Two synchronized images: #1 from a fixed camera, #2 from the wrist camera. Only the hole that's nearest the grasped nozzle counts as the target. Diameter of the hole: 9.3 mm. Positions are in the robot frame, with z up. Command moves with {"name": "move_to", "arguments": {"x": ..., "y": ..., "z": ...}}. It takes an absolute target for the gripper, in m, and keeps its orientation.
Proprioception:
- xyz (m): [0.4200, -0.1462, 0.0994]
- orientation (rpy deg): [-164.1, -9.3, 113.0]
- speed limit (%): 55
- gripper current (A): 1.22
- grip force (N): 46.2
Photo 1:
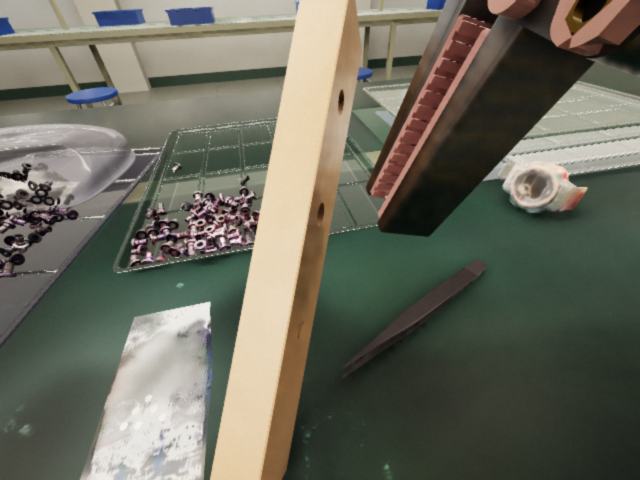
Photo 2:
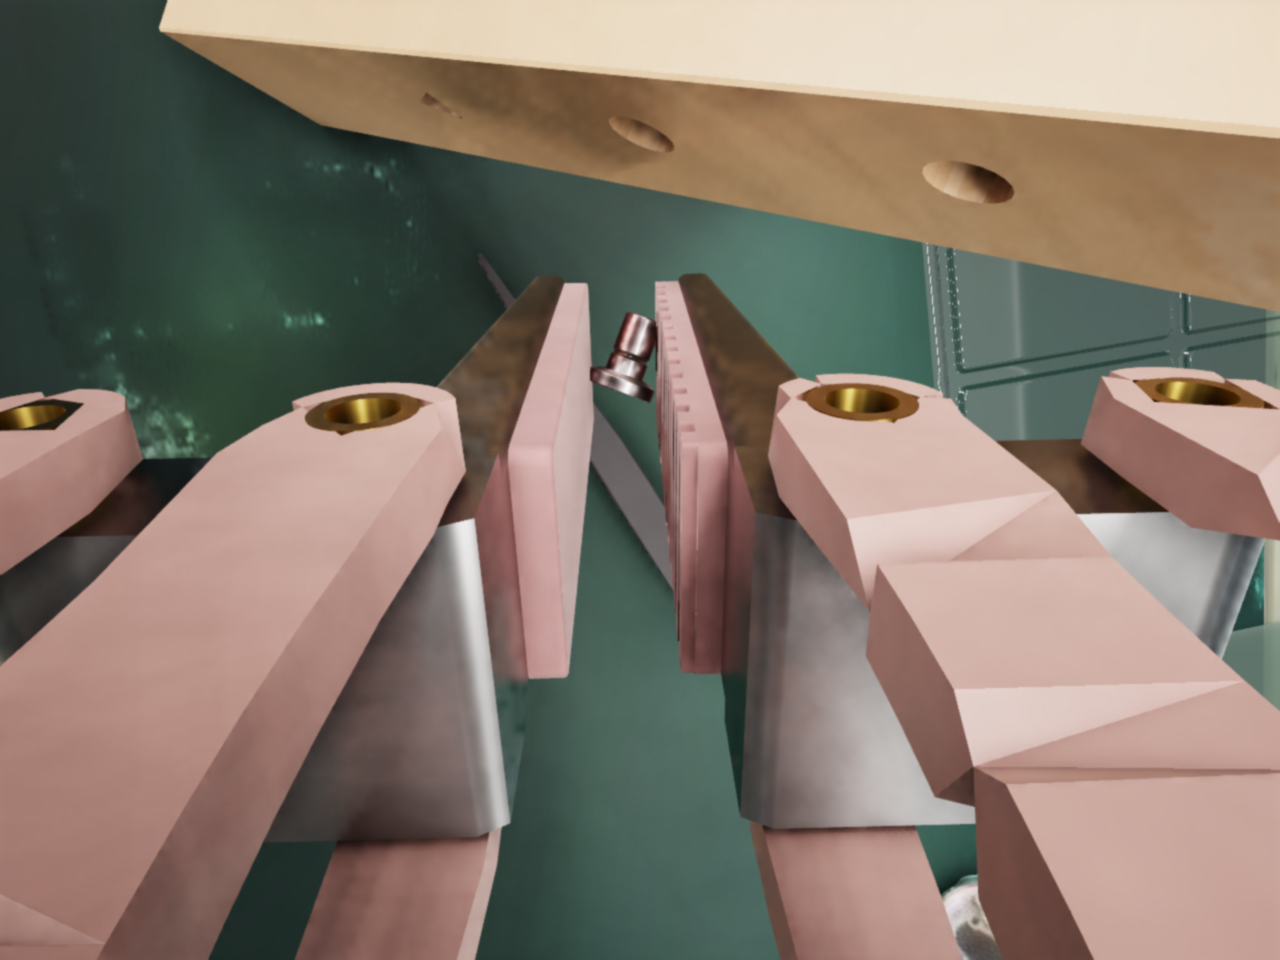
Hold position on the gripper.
{"name": "move_to", "arguments": {"x": 0.4200, "y": -0.1462, "z": 0.0994}}

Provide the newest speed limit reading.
55%
